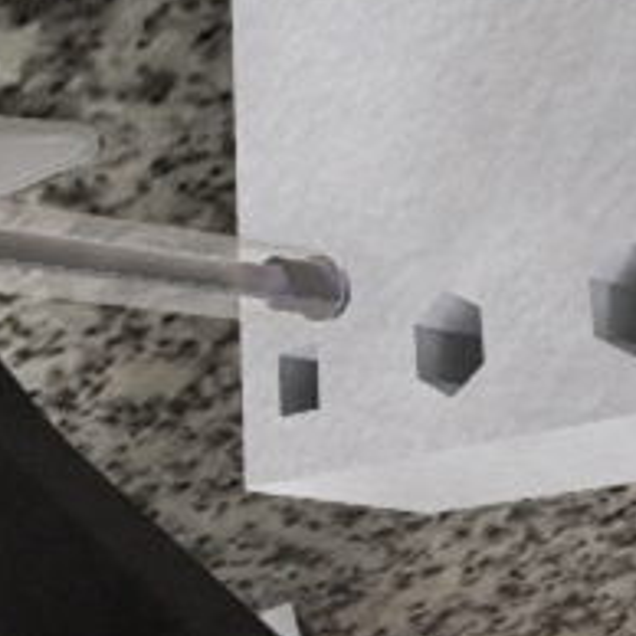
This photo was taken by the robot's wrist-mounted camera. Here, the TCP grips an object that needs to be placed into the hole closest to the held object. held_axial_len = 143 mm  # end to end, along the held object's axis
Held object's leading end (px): [330, 290]
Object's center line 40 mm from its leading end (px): [26, 249]
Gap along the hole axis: 13.8 mm
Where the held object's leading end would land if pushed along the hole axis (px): [434, 309]
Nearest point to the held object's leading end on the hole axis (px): [342, 324]

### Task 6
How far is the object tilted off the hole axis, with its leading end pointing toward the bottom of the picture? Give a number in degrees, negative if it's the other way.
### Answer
-2

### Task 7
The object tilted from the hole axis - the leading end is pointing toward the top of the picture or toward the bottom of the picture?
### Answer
Up

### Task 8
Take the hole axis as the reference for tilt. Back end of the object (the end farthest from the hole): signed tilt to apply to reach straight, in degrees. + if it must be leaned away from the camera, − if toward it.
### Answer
10°

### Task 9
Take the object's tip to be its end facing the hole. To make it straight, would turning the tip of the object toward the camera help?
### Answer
Yes

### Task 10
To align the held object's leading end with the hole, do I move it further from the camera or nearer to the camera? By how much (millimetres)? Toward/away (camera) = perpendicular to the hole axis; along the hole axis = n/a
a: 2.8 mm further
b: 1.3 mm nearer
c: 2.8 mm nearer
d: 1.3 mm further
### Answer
c

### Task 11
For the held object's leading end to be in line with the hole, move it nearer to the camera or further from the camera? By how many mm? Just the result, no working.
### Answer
Nearer, 2.8 mm
